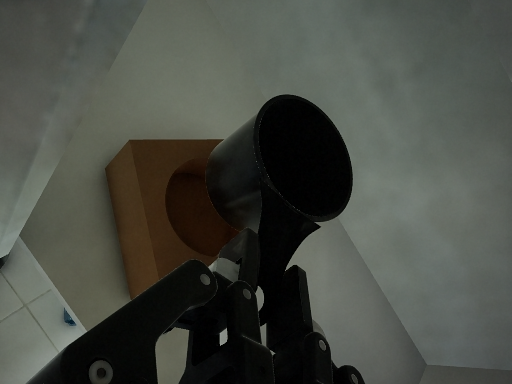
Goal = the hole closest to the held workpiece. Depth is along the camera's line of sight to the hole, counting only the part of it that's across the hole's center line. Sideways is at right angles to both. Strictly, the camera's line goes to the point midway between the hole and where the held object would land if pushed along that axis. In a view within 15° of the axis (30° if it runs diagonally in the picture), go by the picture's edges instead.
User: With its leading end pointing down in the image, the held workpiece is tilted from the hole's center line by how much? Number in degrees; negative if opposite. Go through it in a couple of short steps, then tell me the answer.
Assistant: Leading end at (247, 186)
50 mm back along its center line: (296, 161)
If it were straight, that would be at (296, 161)
The difference has a component of 0.5 px down in the image
At about 1.68 px/mm, that's 0.5 / 1.68 = 0.3 mm
Its back end leans asin(0.3 / 50) = 0° that way
Answer: 0
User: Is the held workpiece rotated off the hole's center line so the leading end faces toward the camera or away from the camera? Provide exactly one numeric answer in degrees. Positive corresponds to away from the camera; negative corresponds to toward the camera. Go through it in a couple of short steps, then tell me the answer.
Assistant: If it were straight, the held workpiece would be seen about 41° from end-on
It's seen about 40° from end-on
Its back end leans 41 - 40 = 1° toward the camera, so its leading end points away from the camera
Answer: 1
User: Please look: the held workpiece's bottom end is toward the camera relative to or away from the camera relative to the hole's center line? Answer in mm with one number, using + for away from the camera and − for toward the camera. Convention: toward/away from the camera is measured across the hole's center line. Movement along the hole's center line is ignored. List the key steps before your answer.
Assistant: Leading end at (247, 186), hole at (213, 205)
Gap along the axis ≈ 25.4 mm
Pushed straight in, it lands at (228, 196)
Its miss has a component of 17.4 px away from the camera
Scale that way ≈ 1.11 px/mm
Offset = 17.4 / 1.11 = 15.7 mm
Answer: 15.7
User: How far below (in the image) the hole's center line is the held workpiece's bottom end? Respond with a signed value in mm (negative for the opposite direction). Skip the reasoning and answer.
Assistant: -1.0
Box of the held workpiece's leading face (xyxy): [204, 140, 285, 235]
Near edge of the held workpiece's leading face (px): (210, 205)
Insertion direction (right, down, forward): [-0.59, 0.29, 0.75]
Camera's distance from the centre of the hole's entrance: 26.9 cm
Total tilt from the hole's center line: 0°
